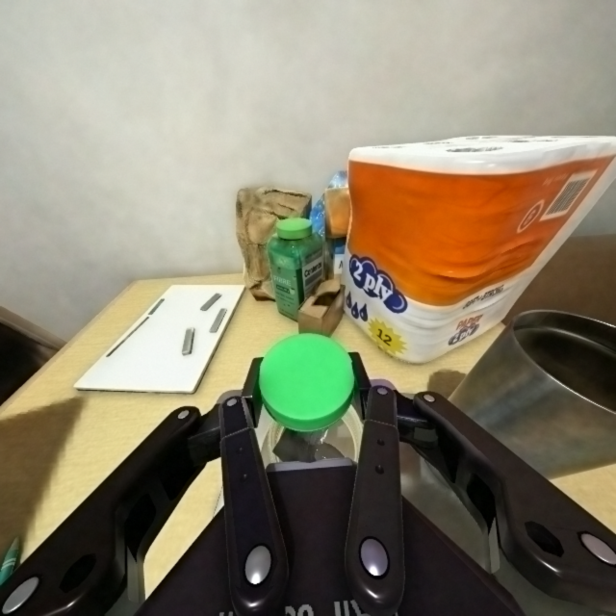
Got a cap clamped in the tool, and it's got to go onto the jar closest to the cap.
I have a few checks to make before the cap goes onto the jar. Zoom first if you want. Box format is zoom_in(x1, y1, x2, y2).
zoom_in(180, 250, 500, 570)
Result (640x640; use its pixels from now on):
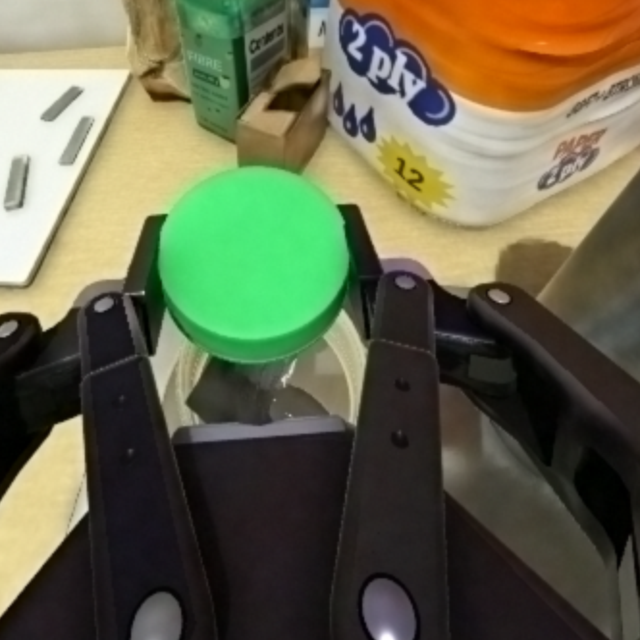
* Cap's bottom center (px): (254,260)
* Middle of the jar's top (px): (272,360)
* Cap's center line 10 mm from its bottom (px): (253,243)
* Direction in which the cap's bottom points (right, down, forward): [0.03, 0.76, 0.65]
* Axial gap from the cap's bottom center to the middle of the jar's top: 5.0 mm
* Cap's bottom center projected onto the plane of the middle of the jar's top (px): (255,269)
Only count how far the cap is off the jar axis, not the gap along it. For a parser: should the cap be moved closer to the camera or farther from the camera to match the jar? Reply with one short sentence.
It should be moved closer to the camera.
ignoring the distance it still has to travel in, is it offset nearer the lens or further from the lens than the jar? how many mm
further from the lens, 27.3 mm
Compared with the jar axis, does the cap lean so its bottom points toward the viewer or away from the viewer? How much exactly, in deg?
0.5° away
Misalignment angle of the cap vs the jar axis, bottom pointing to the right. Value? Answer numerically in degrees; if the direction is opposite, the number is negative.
0.0
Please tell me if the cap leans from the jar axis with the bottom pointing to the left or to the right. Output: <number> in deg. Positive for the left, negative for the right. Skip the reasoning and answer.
0.0
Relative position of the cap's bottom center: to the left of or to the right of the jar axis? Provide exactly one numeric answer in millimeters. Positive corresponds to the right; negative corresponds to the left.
-3.7
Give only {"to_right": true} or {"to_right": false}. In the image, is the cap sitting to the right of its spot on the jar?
{"to_right": false}
